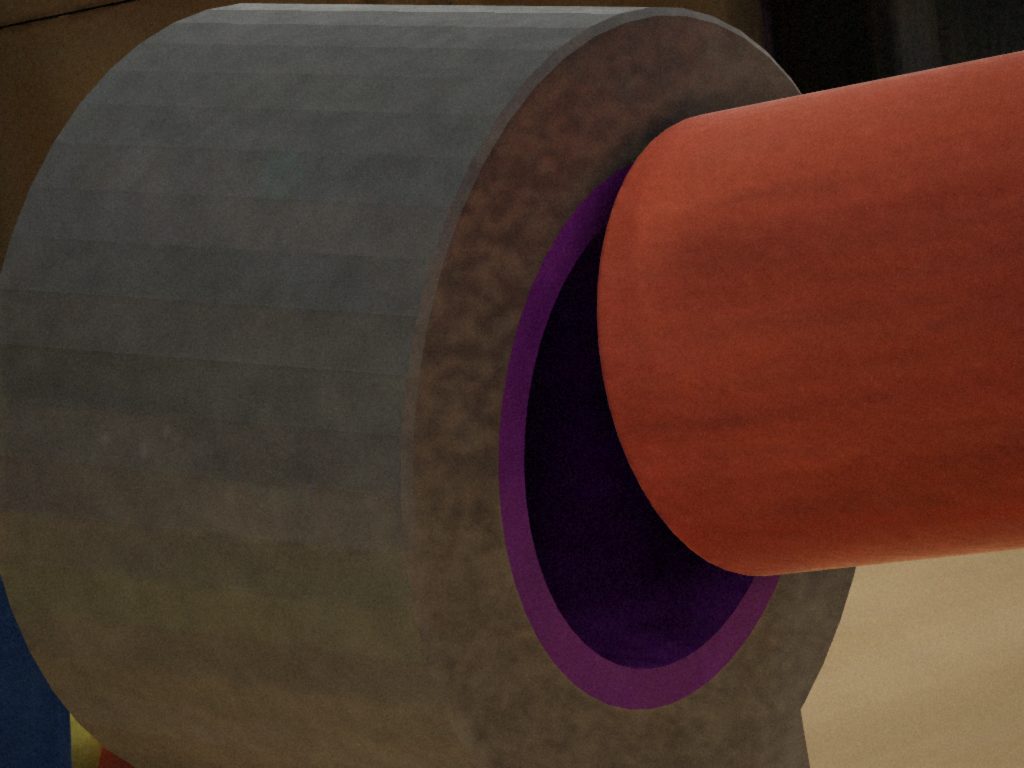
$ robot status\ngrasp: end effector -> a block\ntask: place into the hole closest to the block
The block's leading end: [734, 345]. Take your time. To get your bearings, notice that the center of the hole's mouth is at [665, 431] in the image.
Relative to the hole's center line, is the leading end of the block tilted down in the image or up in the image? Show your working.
Leading end at [734, 345]
20 mm back along its center line: [946, 313]
If it were straight, that would be at [952, 360]
The difference has a component of 46.9 px up in the image
At about 12.96 px/mm, that's 46.9 / 12.96 = 3.6 mm
Its tail end leans asin(3.6 / 20) = 10° that way, so its leading end points down in the image
Answer: Down
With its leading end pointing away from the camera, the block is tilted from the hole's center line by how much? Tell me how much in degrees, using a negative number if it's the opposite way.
3
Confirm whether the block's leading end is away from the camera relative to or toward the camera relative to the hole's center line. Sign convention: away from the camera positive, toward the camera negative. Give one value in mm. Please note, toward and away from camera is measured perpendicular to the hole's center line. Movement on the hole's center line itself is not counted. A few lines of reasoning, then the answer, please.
Leading end at [734, 345], hole at [665, 431]
Gap along the axis ≈ 5.0 mm
Pushed straight in, it lands at [682, 342]
Its miss has a component of 10.4 px away from the camera
Scale that way ≈ 6.83 px/mm
Offset = 10.4 / 6.83 = 1.5 mm
Answer: 1.5
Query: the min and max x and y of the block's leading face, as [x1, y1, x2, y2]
[593, 115, 863, 577]
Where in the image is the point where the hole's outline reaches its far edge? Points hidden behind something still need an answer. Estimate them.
[792, 439]
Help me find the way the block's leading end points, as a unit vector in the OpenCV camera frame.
[-0.78, 0.12, 0.61]
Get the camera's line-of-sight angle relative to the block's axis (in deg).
56 deg
